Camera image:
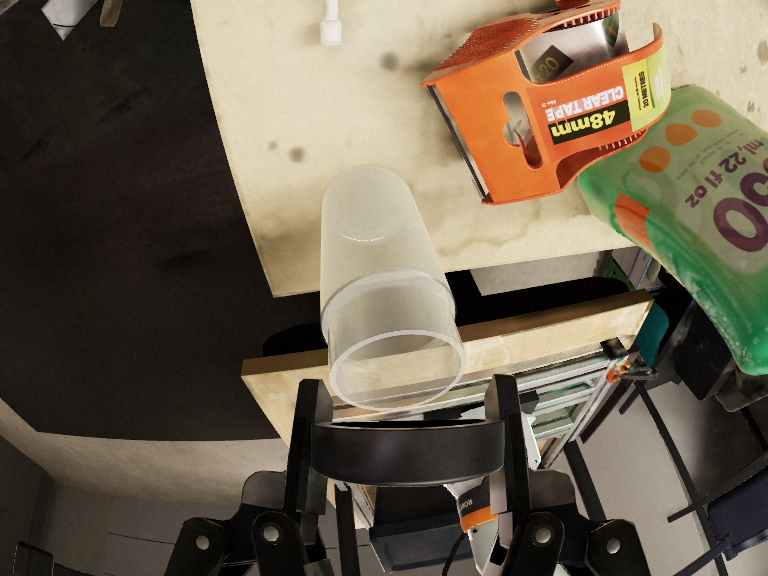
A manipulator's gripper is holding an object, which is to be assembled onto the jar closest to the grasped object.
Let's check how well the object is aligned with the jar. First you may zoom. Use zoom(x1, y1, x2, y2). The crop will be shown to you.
zoom(280, 280, 570, 570)
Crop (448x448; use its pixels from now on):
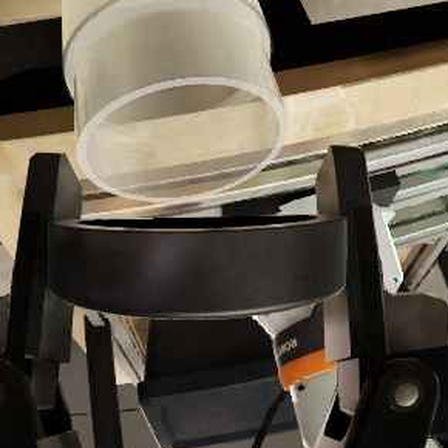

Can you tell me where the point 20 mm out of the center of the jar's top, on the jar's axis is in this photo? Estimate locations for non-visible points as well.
(202, 242)

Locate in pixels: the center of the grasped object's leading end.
(197, 221)

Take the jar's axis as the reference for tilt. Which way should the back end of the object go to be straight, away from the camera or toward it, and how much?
Toward the camera, 29 degrees.

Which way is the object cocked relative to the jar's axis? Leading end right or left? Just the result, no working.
Right

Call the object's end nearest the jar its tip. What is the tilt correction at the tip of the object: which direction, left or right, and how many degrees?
Left, 10°

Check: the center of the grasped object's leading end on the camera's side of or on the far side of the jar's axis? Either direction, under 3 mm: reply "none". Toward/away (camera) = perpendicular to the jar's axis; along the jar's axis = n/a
none

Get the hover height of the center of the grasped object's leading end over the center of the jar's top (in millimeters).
16.1

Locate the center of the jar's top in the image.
(184, 148)

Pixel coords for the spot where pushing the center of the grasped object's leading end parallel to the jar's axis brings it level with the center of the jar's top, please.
(183, 147)
